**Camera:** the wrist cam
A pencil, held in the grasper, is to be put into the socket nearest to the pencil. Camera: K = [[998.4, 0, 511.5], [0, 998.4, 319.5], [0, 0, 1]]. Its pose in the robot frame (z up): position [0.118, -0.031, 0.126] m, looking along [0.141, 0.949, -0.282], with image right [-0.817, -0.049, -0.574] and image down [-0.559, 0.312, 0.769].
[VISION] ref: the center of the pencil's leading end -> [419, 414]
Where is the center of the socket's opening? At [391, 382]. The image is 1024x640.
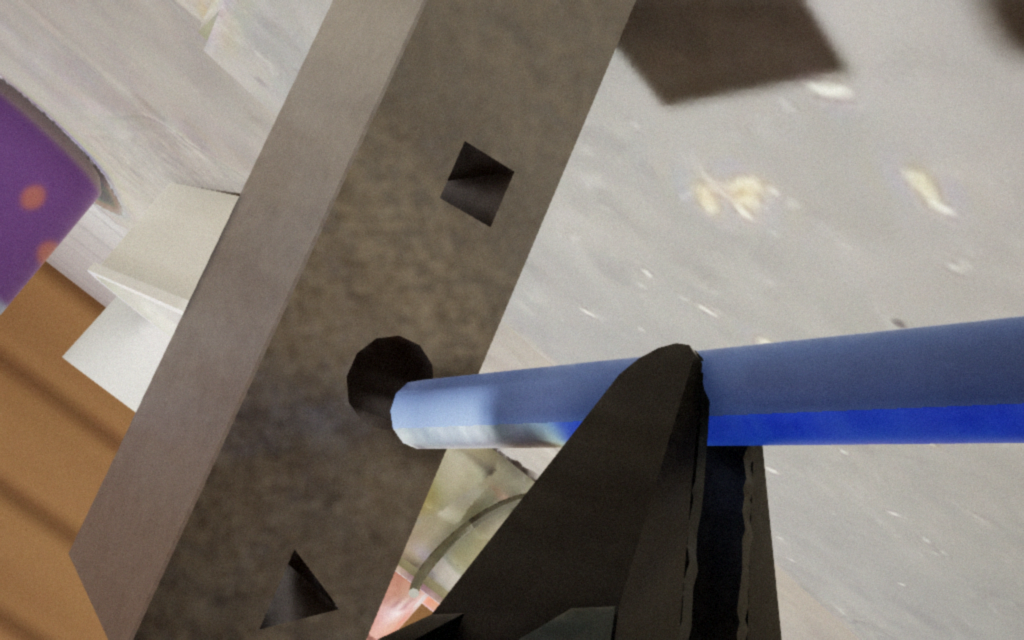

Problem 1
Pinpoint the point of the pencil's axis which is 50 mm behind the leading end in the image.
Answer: [754, 394]
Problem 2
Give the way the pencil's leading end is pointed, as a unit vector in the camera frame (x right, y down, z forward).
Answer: [-0.62, 0.11, 0.78]
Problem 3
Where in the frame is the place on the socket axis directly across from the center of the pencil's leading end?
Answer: [419, 391]
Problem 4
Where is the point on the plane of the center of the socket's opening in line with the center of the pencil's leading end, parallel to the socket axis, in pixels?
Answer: [391, 404]
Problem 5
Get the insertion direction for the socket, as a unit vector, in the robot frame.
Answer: [0.57, 0.82, 0.00]
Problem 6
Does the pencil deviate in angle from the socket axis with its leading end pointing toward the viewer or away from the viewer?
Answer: Toward
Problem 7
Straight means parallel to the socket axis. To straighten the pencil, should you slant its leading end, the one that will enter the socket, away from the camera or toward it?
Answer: away
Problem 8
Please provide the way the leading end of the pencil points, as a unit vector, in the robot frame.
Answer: [0.56, 0.80, 0.22]
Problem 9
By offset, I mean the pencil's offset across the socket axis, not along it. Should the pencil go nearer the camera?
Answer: Yes
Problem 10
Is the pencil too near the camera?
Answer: No
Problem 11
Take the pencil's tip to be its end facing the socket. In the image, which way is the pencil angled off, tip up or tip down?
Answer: Tip down
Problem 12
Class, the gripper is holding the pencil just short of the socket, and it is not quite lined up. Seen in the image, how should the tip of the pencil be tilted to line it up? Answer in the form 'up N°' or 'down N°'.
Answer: up 12°
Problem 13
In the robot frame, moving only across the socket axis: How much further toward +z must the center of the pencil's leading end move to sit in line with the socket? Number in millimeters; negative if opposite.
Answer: -2.1
